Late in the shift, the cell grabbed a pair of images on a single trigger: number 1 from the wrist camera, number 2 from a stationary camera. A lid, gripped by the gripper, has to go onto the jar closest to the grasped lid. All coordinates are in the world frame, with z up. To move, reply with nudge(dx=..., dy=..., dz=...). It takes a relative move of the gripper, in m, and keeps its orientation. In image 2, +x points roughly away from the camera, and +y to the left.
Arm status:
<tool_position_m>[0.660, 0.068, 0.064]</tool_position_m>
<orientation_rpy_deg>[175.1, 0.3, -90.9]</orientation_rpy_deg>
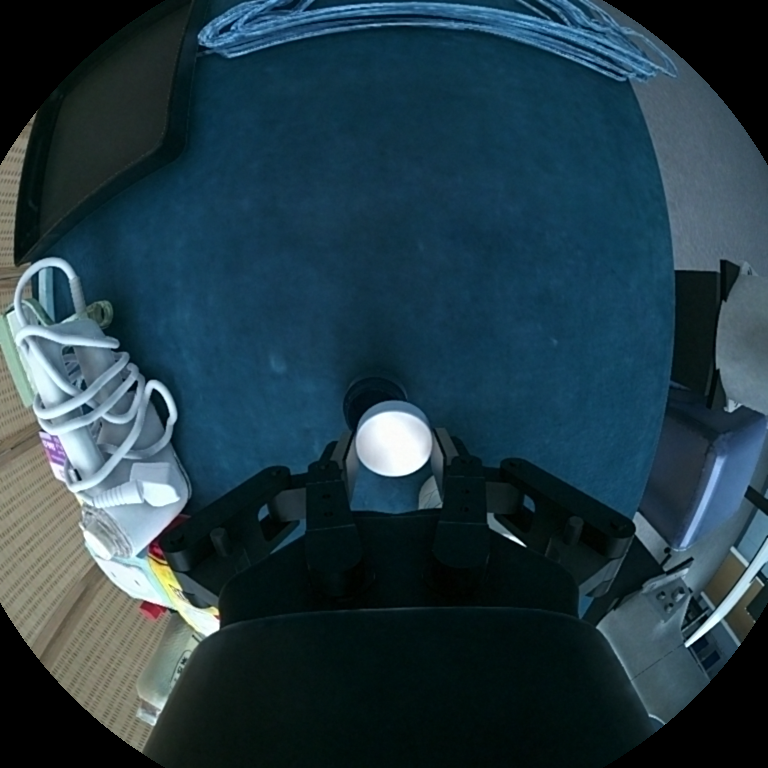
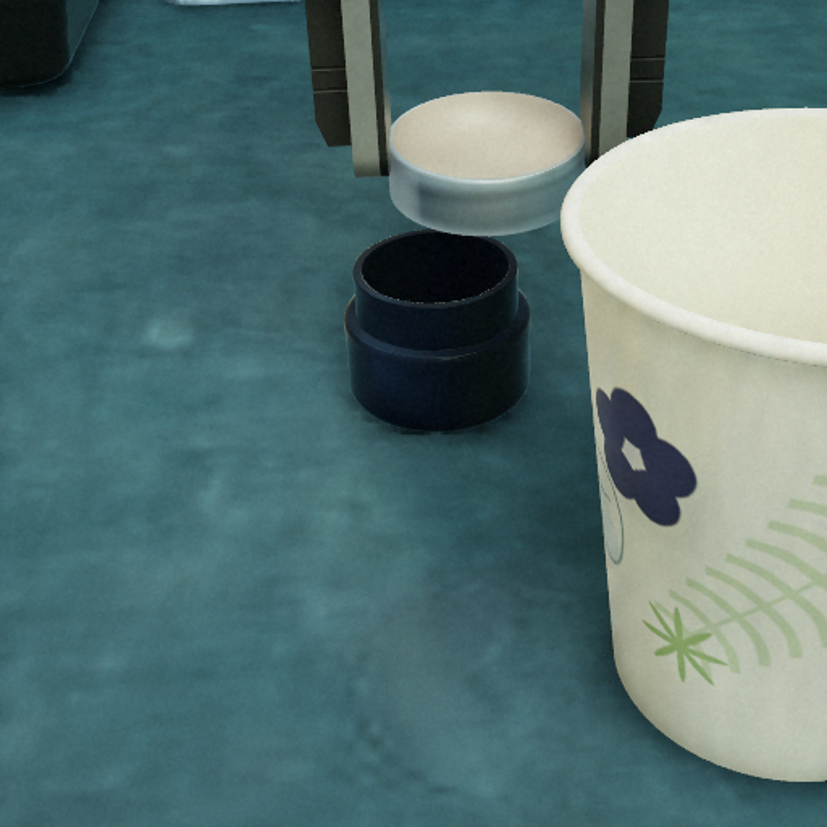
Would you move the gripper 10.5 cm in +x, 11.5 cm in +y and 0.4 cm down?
nudge(dx=0.105, dy=0.115, dz=-0.004)
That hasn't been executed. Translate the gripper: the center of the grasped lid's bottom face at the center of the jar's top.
nudge(dx=0.003, dy=0.011, dz=-0.020)
